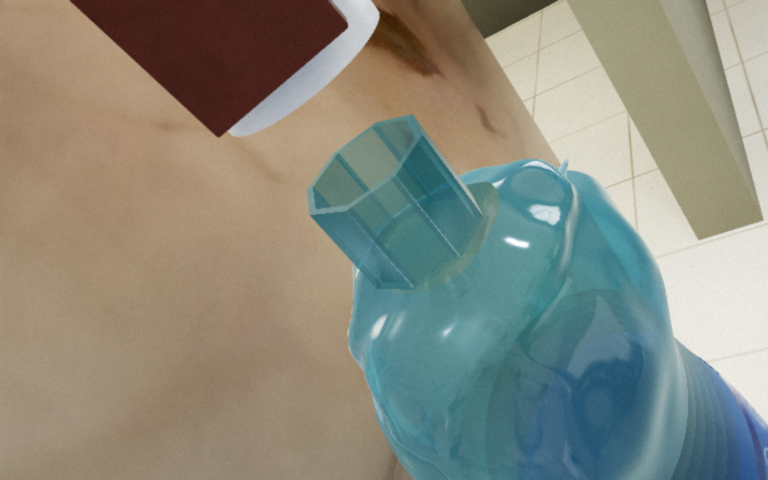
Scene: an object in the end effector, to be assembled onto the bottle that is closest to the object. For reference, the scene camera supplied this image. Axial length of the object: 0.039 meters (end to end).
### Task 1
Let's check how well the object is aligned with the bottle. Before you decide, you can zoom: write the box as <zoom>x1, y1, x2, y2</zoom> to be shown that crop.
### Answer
<zoom>60, 0, 440, 380</zoom>
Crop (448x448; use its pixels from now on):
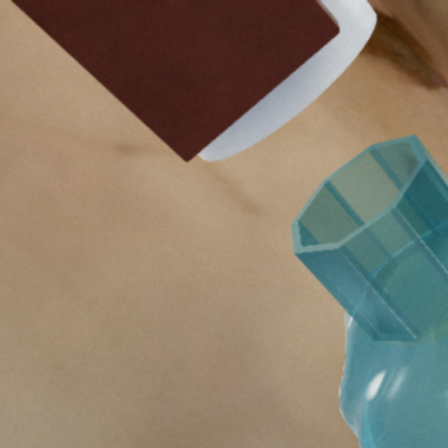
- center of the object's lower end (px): (285, 82)
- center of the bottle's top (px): (355, 192)
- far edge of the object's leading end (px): (268, 63)
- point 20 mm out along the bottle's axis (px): (270, 89)
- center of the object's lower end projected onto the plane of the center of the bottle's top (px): (367, 184)

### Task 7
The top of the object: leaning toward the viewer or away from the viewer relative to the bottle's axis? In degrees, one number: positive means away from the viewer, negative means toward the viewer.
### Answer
+1
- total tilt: 1°
